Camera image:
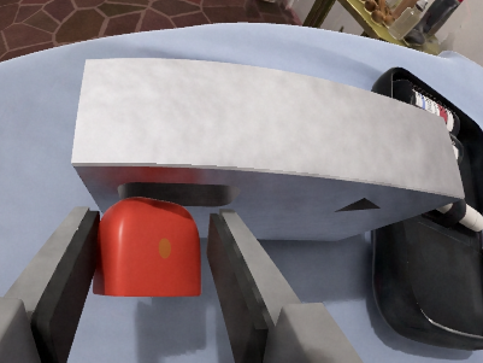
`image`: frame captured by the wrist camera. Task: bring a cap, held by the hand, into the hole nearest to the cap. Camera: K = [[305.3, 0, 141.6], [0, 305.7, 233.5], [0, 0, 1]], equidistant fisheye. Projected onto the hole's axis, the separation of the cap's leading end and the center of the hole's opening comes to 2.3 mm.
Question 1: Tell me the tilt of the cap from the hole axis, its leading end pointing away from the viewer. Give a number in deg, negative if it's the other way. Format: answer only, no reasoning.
0

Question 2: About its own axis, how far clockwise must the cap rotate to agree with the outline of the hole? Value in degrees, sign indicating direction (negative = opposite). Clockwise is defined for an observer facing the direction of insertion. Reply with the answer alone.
-30

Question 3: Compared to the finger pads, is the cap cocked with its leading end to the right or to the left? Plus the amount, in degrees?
0°

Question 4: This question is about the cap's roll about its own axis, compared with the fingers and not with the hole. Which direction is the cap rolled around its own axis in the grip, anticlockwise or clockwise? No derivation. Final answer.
Clockwise

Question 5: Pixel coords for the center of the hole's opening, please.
x=178, y=195

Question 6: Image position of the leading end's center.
x=149, y=202

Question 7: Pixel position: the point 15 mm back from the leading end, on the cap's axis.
x=148, y=256

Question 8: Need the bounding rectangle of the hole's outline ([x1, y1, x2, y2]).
[114, 181, 246, 207]

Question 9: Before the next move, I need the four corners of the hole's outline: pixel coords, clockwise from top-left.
x=114, y=181, x=246, y=186, x=226, y=207, x=122, y=204

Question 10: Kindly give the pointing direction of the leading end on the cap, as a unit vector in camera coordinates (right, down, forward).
[0.02, -0.98, 0.17]

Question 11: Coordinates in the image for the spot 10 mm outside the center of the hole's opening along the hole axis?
x=178, y=230

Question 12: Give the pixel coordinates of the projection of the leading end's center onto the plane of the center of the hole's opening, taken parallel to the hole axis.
x=149, y=194
